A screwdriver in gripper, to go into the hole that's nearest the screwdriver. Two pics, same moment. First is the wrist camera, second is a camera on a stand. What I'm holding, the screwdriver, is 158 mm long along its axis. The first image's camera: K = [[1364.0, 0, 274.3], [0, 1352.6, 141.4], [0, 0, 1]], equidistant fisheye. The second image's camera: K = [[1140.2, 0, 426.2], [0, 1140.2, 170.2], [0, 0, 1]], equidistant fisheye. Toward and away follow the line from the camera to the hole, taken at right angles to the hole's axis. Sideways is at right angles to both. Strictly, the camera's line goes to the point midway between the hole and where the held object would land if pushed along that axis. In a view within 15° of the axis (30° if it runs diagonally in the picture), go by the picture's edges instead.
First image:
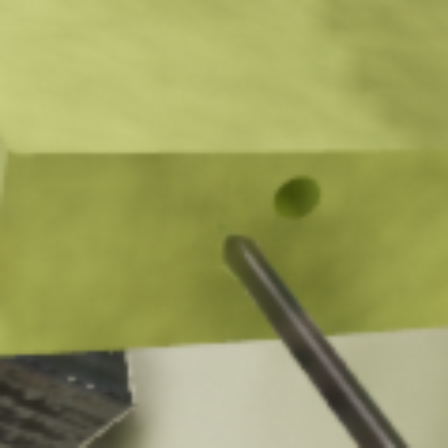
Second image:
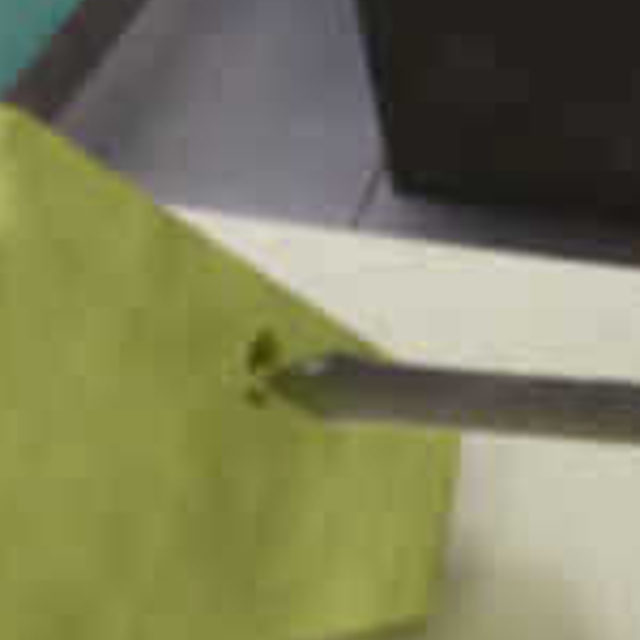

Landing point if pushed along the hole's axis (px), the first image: x=212, y=213
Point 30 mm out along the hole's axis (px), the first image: x=406, y=362
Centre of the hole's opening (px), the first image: x=297, y=198
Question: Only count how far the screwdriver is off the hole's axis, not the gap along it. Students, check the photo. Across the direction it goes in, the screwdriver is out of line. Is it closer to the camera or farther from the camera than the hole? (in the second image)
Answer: Closer
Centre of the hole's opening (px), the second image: x=262, y=368
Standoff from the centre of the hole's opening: 1.9 mm
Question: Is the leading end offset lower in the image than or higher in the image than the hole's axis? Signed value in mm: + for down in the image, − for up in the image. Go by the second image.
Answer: 0.8
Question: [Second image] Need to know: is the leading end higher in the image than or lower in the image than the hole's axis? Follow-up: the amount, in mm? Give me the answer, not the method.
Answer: Lower, 0.8 mm
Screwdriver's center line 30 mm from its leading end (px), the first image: x=336, y=384
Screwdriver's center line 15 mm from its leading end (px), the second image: x=465, y=400
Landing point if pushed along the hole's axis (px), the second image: x=199, y=371
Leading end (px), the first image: x=218, y=222
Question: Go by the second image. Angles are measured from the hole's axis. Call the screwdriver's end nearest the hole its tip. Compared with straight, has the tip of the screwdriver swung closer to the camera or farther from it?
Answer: closer
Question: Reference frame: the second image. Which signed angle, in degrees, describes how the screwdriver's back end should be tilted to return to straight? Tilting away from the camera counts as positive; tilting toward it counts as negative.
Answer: -3°
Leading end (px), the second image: x=227, y=376
